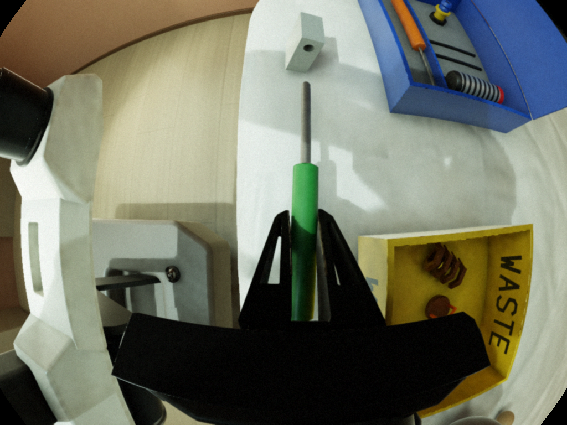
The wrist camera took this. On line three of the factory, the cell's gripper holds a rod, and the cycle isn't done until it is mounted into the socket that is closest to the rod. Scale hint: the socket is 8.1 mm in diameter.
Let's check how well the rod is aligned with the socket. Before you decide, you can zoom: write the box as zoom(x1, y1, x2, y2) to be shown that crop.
zoom(220, 10, 350, 140)
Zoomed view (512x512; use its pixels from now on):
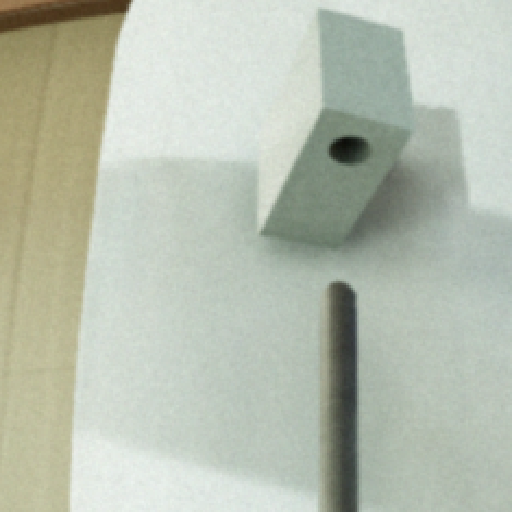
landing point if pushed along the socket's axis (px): (332, 150)
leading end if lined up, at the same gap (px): (358, 287)
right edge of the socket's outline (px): (372, 150)
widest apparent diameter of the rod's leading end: 32 px
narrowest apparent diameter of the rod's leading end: 19 px
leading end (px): (338, 287)
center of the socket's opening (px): (350, 150)
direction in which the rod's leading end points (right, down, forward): [0.04, -0.99, 0.13]
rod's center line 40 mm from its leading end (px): (338, 490)

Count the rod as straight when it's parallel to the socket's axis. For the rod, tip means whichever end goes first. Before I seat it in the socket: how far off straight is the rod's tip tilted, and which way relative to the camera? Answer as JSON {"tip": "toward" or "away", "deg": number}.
{"tip": "away", "deg": 3}
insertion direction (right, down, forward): [0.01, -1.00, 0.07]
